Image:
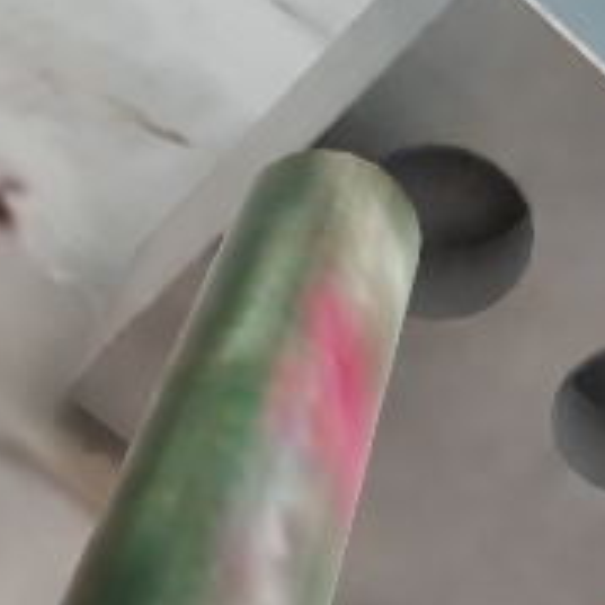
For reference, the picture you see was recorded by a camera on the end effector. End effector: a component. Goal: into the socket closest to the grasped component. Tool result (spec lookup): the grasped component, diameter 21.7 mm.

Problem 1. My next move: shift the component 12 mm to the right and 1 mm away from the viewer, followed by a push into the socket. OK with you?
Yes. It's already straight, so go ahead.
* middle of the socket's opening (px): (433, 234)
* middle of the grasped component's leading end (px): (326, 234)
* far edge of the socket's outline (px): (408, 317)
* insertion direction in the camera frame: [0.23, -0.56, 0.80]
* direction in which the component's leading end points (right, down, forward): [0.23, -0.54, 0.81]
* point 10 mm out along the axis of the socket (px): (424, 274)
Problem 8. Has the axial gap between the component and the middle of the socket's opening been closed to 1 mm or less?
no
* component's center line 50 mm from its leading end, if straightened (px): (244, 479)
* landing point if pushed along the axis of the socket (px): (338, 199)
